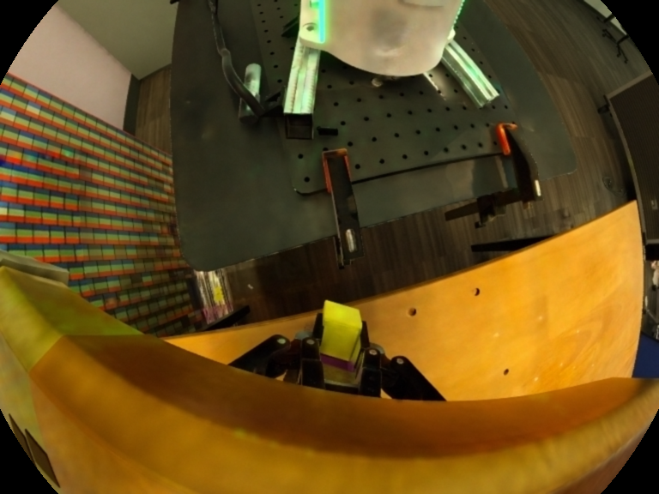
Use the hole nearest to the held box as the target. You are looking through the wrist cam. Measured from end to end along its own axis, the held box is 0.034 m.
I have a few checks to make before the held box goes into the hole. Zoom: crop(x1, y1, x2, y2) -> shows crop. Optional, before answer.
crop(280, 300, 380, 400)
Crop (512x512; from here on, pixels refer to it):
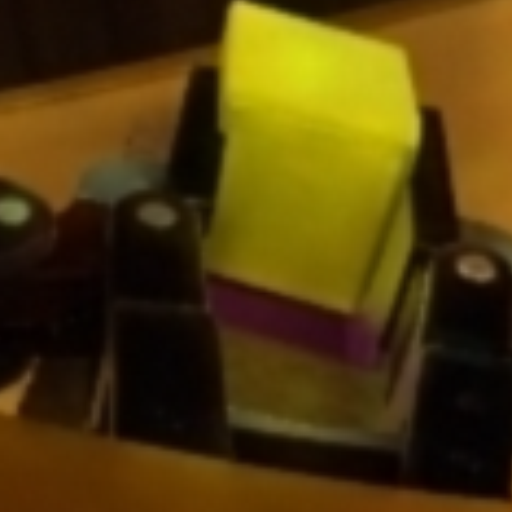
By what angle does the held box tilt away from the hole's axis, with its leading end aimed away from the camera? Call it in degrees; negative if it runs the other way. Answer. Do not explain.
0.3
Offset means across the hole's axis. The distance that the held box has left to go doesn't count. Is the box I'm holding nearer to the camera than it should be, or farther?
It's farther than it should be.
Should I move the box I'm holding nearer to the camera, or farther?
I should move it nearer.
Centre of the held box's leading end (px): (273, 236)
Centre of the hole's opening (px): (284, 279)
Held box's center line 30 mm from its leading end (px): (313, 93)
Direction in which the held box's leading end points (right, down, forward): [-0.20, 0.92, 0.33]
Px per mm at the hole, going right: 6.1
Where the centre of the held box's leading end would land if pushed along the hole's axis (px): (267, 259)
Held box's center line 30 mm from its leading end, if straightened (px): (313, 92)
